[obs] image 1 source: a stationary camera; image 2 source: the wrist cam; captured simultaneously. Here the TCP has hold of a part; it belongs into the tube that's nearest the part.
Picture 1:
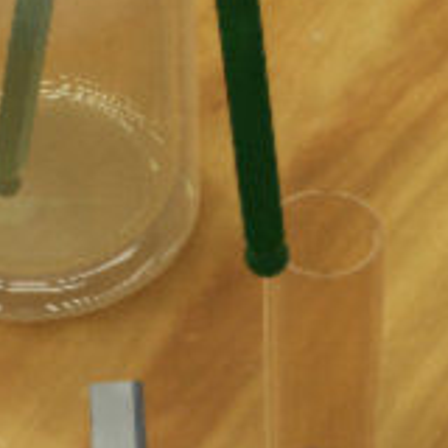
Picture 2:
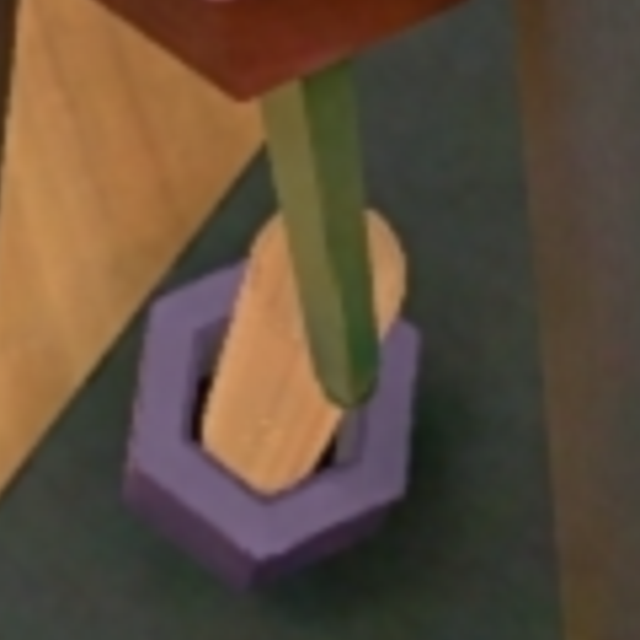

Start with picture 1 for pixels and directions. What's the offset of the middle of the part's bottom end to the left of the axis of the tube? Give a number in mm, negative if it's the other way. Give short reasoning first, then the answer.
Lower end at (268, 271), tube at (324, 233)
Gap along the axis ≈ 2.1 mm
Pushed straight in, it lands at (268, 285)
Its miss has a component of 55.7 px to the left
Scale that way ≈ 9.92 px/mm
Offset = 55.7 / 9.92 = 5.6 mm
Final answer: +5.6
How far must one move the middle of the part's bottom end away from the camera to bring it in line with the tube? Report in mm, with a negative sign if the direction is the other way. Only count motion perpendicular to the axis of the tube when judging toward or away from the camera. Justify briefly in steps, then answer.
Picture 1: lower end at (268, 271), tube at (324, 233)
Picture 2: lower end at (350, 384), tube at (327, 274)
Let g be the gap along the axis, d the offset away from picture 1's camera, and s the offset to the right in picture 1
s ≈ -5.6 mm
In picture 1 it looks -4.0 mm out along the axis: 0.67 g + 0.74 d + 0.01 s = -4.0
In picture 2 it looks 5.0 mm across the axis (right is positive): -0.95 d + 0.32 s = 5.0
Solving: g = 2.0 mm, d = -7.1 mm
Final answer: +7.1
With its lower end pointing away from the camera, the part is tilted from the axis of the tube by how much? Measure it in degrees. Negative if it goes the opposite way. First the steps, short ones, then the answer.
If it were straight, the part would be seen about 41° from end-on
It's seen about 47° from end-on
Its upper end leans 47 - 41 = 6° further from the camera, so its lower end points nearer to the camera
Final answer: -6
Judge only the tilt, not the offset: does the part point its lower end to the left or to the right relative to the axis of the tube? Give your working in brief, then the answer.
Lower end at (268, 271)
30 mm back along its center line: (241, 36)
If it were straight, that would be at (268, 55)
The difference has a component of 27.0 px to the left
At about 10.83 px/mm, that's 27.0 / 10.83 = 2.5 mm
Its upper end leans asin(2.5 / 30) = 5° that way, so its lower end points to the right
Final answer: right
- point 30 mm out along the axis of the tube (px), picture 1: (328, 18)
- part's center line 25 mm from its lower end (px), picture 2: (340, 320)
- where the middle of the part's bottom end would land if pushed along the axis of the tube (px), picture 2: (347, 389)
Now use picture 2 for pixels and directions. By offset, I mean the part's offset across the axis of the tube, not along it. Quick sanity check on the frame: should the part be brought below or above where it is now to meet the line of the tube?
Above
